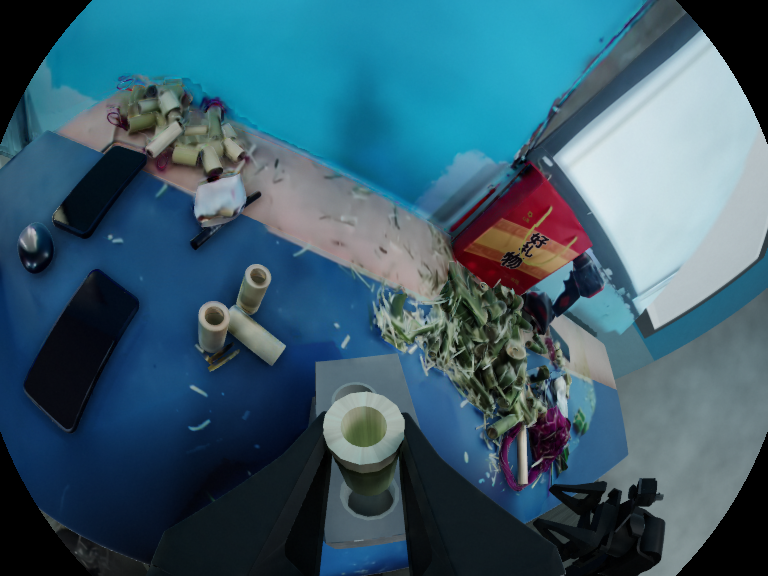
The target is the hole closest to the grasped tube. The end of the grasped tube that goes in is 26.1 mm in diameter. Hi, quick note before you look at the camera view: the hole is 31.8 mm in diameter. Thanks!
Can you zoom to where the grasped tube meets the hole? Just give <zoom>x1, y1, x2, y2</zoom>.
<zoom>220, 356, 440, 576</zoom>
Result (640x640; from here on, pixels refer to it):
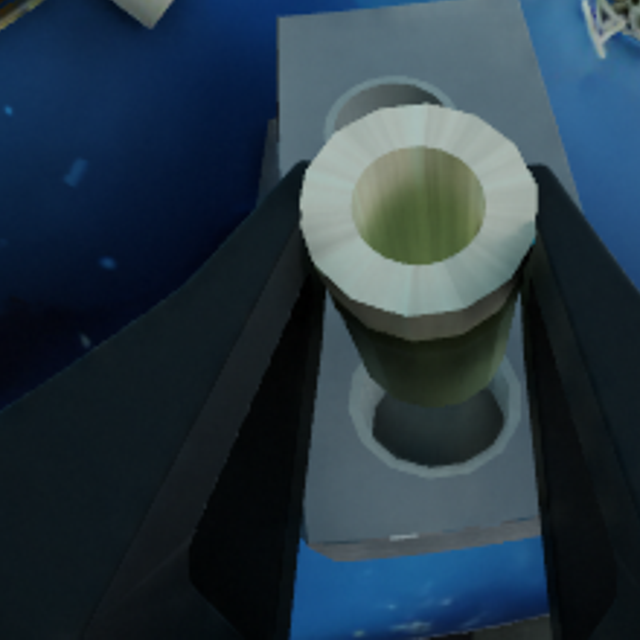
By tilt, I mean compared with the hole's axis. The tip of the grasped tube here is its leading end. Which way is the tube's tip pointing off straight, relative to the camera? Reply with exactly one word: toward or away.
away
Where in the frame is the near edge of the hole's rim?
[443, 467]
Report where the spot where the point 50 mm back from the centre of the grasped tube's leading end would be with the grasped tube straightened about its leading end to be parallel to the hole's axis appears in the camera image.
[419, 215]
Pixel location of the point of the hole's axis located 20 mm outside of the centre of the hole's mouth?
[431, 373]
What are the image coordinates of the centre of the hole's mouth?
[435, 399]
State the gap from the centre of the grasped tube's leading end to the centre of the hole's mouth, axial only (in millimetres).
34 mm
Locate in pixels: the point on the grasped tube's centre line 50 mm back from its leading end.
[421, 246]
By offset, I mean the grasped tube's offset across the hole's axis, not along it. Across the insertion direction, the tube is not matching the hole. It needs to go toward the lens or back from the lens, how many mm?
Toward the lens, 2 mm.
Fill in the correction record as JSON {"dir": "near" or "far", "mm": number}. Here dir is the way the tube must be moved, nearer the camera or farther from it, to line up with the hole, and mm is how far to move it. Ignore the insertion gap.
{"dir": "near", "mm": 2}
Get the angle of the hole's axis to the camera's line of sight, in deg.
15 degrees
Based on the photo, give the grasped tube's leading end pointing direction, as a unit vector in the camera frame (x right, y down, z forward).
[-0.02, 0.79, 0.62]
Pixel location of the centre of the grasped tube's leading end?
[432, 340]
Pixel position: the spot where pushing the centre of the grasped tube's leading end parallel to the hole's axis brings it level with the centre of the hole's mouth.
[437, 390]
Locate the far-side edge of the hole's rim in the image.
[427, 333]
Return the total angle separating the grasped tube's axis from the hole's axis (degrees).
5 degrees
